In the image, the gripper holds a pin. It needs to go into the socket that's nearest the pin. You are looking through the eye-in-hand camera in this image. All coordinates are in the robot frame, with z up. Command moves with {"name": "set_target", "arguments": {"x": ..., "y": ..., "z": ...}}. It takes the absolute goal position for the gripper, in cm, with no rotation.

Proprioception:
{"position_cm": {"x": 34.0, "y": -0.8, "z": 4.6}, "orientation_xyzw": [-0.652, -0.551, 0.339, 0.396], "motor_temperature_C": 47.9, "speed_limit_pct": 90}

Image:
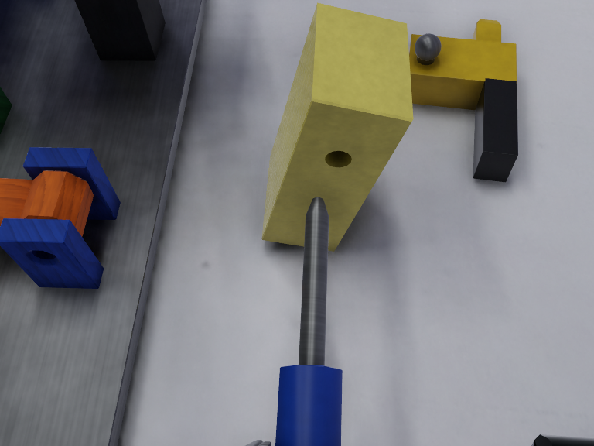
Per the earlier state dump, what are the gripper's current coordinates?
{"x": 34.0, "y": -0.8, "z": 4.6}
